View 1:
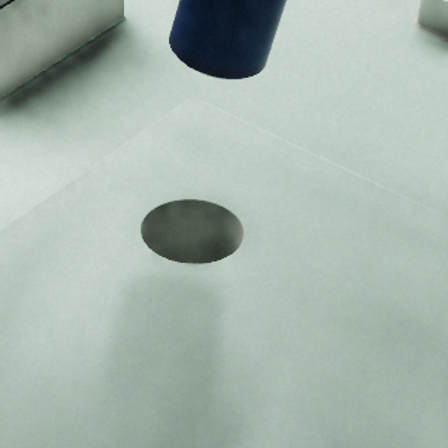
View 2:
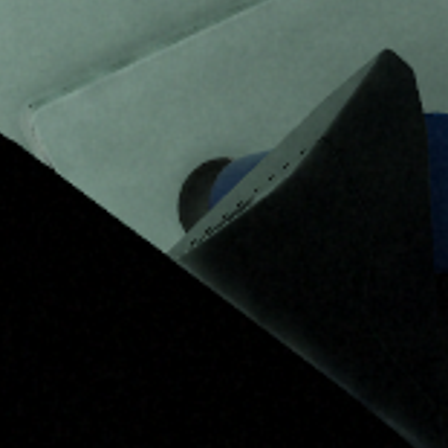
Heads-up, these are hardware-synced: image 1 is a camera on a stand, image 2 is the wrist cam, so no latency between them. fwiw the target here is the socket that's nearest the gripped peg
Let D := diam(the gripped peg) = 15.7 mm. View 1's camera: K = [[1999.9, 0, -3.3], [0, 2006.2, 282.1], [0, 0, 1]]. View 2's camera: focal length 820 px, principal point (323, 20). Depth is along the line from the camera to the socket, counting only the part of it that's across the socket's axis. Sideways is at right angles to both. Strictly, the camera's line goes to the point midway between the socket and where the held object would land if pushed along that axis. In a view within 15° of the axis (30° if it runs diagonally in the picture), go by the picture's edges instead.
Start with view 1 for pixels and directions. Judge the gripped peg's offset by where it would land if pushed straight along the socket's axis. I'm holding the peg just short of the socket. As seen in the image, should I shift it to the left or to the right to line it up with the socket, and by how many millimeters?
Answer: To the left, 2.1 mm
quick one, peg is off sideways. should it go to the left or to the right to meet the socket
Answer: to the left
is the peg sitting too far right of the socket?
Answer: yes
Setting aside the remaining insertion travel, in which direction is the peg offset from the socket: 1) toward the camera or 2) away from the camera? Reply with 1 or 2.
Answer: 2
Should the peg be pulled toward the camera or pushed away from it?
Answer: pulled
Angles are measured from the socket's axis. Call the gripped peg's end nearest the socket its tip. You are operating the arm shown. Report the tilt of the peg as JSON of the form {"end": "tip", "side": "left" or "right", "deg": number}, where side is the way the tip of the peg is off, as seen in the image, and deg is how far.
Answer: {"end": "tip", "side": "left", "deg": 11}
